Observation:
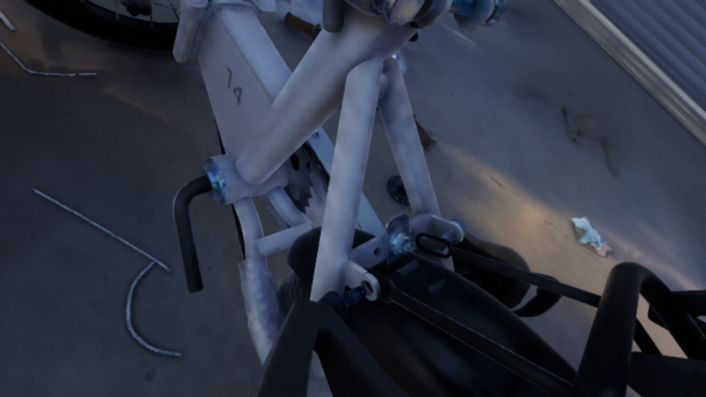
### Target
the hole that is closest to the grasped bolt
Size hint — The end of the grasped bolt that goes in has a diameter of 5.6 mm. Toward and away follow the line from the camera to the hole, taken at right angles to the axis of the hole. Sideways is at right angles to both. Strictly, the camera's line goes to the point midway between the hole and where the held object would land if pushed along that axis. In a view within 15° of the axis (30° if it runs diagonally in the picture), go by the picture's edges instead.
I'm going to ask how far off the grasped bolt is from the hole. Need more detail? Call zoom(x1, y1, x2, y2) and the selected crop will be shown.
zoom(290, 240, 390, 340)
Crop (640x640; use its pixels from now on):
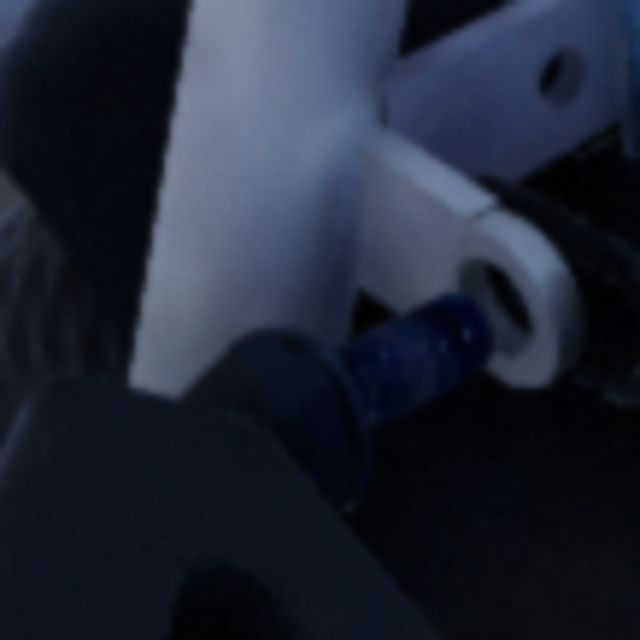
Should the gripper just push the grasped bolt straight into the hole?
No. Swing the grasped bolt's rear end 3.3° down in the image and 17.1° farther from the camera, pivoting on its leading end. Then guide it straight in.
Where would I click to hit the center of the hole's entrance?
(494, 307)
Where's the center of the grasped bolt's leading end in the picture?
(458, 333)
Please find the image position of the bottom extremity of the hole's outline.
(523, 354)
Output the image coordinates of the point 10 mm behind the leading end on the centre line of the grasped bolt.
(367, 382)
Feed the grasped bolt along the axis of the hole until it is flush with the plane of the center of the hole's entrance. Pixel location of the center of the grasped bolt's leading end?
(494, 309)
